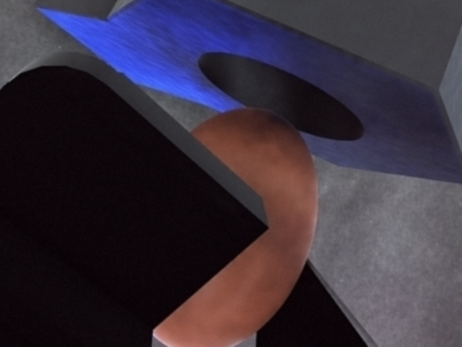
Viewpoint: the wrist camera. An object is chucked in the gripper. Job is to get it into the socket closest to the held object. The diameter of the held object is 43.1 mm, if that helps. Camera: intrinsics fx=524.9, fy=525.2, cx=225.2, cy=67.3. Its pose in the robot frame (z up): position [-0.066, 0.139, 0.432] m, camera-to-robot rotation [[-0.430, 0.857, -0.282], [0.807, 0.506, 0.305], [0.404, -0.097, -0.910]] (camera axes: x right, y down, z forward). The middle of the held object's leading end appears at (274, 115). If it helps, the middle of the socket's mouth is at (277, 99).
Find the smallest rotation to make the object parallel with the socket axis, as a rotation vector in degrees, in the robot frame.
[0, 4, 2]

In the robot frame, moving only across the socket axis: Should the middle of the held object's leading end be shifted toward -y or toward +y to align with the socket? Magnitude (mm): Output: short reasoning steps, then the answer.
Move to the right ≈ -0.9 mm, along [0.00, 0.90, 0.43]
Move away from the viewer ≈ 0.4 mm, along [0.00, 0.43, -0.90]
y: -0.9 × 0.9 + 0.4 × 0.43 = -0.6 mm
Answer: -y, 0.6 mm

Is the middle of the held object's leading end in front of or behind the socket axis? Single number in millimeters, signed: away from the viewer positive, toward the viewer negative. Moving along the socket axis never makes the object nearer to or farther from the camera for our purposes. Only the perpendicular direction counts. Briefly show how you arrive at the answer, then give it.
Leading end at (274, 115), socket at (277, 99)
Gap along the axis ≈ 4.6 mm
Pushed straight in, it lands at (280, 100)
Its miss has a component of 0.4 px toward the viewer
Scale that way ≈ 1.0 px/mm
Offset = 0.4 / 1.0 = 0.4 mm
Answer: -0.4

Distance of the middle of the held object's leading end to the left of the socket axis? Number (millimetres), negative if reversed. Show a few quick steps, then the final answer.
Leading end at (274, 115), socket at (277, 99)
Gap along the axis ≈ 4.6 mm
Pushed straight in, it lands at (280, 100)
Its miss has a component of 3.3 px to the right
Scale that way ≈ 3.68 px/mm
Offset = 3.3 / 3.68 = 0.9 mm
Answer: -0.9

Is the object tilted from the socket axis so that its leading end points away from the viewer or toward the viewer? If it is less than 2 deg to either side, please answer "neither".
Away

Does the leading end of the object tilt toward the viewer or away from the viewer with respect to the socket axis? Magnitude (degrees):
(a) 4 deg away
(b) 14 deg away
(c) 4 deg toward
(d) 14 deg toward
a

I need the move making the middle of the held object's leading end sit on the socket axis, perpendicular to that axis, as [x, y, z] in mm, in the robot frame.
[0.0, -0.7, -0.7]

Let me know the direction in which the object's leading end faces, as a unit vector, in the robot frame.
[-1.00, 0.03, -0.07]

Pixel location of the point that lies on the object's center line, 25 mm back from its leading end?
(235, 200)

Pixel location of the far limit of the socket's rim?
(269, 118)

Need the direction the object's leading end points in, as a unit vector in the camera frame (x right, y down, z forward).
[0.43, -0.83, 0.35]

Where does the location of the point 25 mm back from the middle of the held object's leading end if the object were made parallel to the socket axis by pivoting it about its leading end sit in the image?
(234, 201)

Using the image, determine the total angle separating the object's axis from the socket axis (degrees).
4 deg
